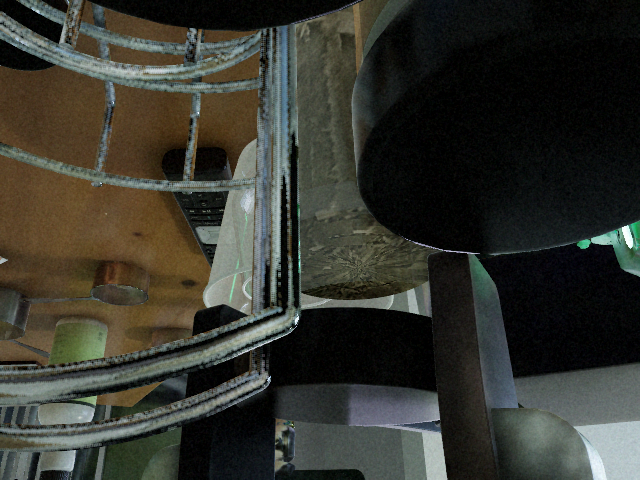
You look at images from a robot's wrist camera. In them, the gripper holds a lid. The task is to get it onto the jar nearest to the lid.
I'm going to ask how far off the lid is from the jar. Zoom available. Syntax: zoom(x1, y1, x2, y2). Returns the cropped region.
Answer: zoom(170, 150, 500, 480)
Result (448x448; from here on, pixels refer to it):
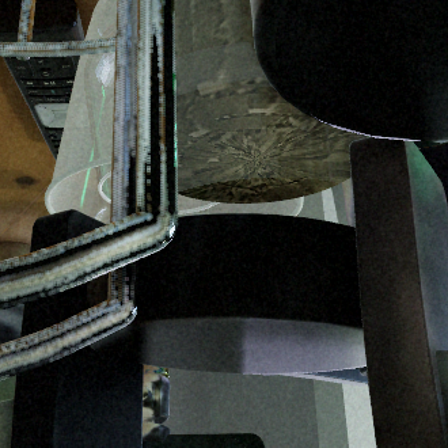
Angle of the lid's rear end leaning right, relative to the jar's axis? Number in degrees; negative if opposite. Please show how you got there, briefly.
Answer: Leading end at (244, 264)
10 mm back along its center line: (244, 333)
If it were straight, that would be at (248, 332)
The difference has a component of 4.1 px left
At about 7.08 px/mm, that's 4.1 / 7.08 = 0.6 mm
Its rear end leans asin(0.6 / 10) = 3° that way, so its leading end points right
Answer: -3
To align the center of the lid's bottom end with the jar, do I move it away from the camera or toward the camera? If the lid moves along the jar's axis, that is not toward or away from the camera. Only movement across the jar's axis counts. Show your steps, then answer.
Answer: Leading end at (244, 264), jar at (255, 160)
Gap along the axis ≈ 17.7 mm
Pushed straight on, it lands at (238, 155)
Its miss has a component of 5.1 px toward the camera
Scale that way ≈ 2.7 px/mm
Offset = 5.1 / 2.7 = 1.9 mm
Answer: away
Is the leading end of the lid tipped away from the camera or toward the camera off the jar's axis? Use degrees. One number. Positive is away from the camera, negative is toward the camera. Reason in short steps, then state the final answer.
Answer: Leading end at (244, 264)
10 mm back along its center line: (244, 333)
If it were straight, that would be at (248, 332)
The difference has a component of 0.4 px away from the camera
At about 1.61 px/mm, that's 0.4 / 1.61 = 0.2 mm
Its rear end leans asin(0.2 / 10) = 1° that way, so its leading end points toward the camera
Answer: -1
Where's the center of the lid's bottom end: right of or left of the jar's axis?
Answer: left
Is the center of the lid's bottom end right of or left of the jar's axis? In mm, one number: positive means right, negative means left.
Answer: -2.6
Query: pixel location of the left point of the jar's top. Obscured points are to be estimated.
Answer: (140, 166)
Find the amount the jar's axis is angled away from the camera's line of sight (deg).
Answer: 65
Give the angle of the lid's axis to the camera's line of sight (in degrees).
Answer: 74
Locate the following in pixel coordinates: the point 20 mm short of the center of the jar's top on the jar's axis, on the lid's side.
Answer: (263, 282)
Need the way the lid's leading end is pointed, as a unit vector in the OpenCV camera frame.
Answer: [0.03, -0.90, 0.44]
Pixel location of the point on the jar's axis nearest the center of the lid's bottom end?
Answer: (262, 267)
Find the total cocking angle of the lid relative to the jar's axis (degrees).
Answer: 4
